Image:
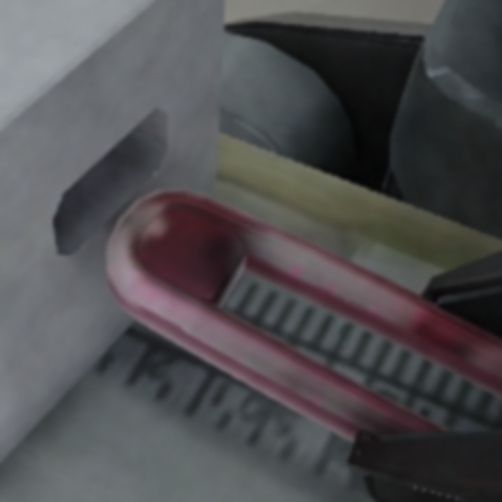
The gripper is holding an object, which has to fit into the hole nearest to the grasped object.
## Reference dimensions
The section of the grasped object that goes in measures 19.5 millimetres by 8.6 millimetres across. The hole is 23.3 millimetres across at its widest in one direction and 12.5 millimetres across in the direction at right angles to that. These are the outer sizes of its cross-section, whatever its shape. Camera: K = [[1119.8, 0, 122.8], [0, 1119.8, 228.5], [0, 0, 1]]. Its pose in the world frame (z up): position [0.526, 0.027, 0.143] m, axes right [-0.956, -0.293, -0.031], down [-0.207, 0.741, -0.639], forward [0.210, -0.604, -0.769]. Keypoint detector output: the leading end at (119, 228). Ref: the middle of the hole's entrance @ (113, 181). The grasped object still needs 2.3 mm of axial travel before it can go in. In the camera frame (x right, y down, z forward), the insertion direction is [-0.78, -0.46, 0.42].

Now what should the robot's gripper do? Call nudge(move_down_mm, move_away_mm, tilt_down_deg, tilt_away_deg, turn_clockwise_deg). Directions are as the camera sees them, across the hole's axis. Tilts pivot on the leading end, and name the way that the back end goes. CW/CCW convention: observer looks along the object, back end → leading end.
nudge(-4.8, -4.1, 3, -9, 7)
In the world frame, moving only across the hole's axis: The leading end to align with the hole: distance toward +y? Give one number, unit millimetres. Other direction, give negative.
-1.7
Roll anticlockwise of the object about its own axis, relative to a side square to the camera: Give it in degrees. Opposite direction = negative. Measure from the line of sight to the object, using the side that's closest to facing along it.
-27
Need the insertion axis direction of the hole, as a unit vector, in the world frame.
[0.93, -0.37, 0.00]
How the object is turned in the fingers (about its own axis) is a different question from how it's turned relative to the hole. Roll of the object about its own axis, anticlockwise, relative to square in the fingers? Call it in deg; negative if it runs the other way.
6
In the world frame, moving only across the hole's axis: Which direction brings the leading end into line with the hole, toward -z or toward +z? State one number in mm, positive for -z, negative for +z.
-6.0
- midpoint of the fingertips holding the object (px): (390, 371)
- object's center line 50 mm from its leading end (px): (475, 414)
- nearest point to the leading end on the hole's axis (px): (127, 189)
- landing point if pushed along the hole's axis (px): (106, 220)
